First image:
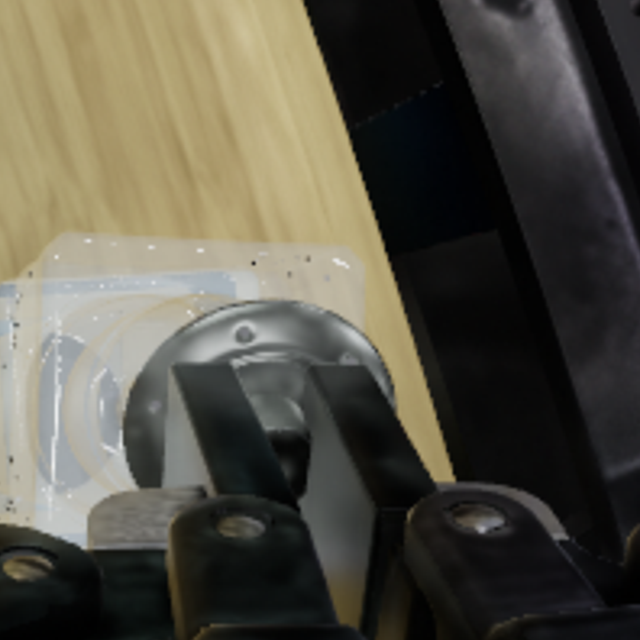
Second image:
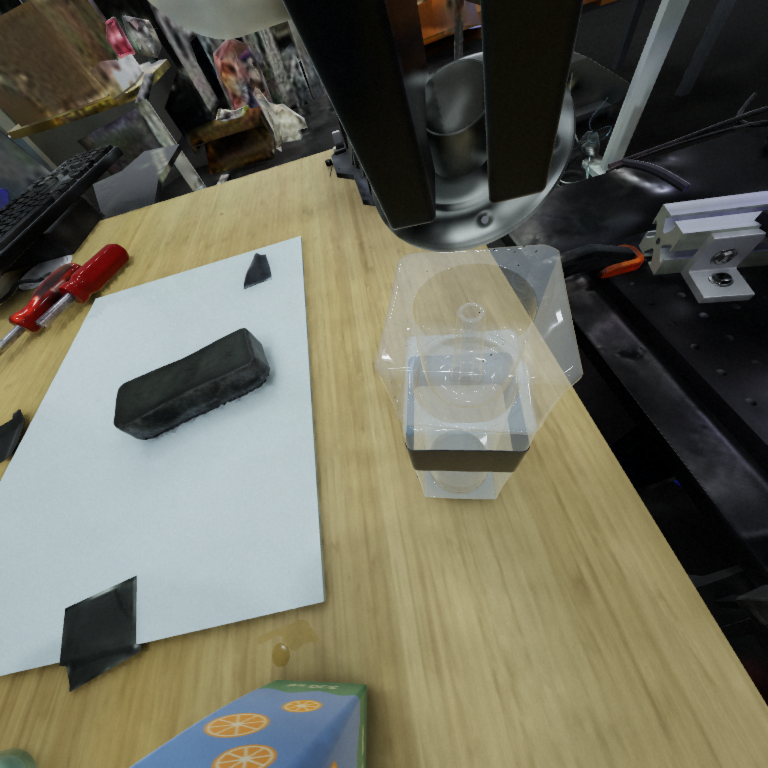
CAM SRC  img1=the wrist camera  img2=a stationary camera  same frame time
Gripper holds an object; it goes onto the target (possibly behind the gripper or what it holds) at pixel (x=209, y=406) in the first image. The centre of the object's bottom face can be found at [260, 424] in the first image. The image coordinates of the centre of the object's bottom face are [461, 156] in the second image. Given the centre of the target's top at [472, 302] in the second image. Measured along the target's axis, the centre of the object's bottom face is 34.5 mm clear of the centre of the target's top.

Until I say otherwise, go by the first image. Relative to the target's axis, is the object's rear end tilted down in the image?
yes

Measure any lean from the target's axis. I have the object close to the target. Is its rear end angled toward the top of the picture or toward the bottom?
Bottom

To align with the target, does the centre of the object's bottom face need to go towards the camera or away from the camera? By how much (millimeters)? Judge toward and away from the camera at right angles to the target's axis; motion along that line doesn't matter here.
away, 3.7 mm

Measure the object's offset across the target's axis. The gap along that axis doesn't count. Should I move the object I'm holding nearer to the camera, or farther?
I should move it farther.

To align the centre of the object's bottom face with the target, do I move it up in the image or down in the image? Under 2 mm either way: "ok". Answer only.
up

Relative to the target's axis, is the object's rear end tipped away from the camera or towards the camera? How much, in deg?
towards, 8 degrees
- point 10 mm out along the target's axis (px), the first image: [230, 405]
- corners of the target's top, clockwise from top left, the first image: [47, 230], [368, 245], [363, 573], [36, 574]
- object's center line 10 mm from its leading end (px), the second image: [454, 97]
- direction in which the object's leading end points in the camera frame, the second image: [0.35, 0.04, 0.94]
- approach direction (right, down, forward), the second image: [0.19, 0.51, 0.84]
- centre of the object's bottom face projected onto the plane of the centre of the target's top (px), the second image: [457, 309]
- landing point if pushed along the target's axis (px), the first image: [183, 425]

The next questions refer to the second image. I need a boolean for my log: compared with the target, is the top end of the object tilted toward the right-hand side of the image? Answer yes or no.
no

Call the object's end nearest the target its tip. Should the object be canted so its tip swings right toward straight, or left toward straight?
Left
